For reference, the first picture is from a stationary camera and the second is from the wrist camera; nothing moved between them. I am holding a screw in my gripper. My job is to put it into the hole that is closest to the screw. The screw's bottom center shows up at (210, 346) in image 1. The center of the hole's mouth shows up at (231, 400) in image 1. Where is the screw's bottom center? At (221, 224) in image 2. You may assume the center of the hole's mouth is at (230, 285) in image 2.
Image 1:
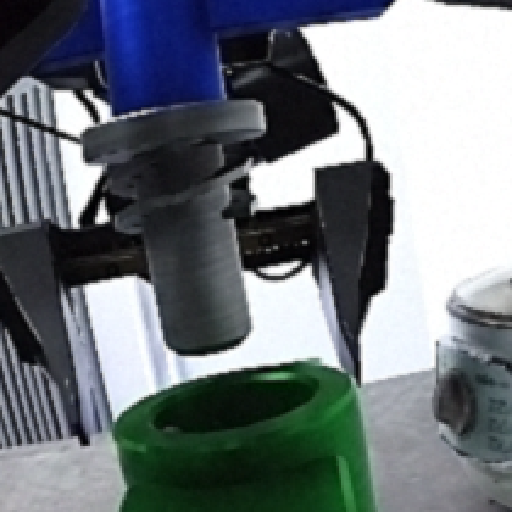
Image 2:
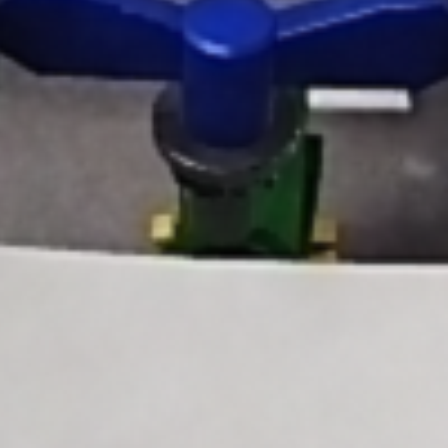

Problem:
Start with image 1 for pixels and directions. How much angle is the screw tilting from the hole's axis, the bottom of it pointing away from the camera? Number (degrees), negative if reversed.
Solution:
1
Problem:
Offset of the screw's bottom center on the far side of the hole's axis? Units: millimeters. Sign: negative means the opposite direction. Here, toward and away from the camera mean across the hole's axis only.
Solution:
10.5
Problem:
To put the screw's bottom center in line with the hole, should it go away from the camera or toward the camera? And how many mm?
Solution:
toward, 10.5 mm
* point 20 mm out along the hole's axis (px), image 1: (200, 234)
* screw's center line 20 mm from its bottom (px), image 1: (183, 197)
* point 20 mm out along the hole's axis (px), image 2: (234, 219)
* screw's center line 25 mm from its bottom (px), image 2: (224, 135)
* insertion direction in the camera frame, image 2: [-0.06, 0.78, 0.63]
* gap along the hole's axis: 4.8 mm
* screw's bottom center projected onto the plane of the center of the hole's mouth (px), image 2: (220, 239)
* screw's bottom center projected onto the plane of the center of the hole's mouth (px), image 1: (217, 380)
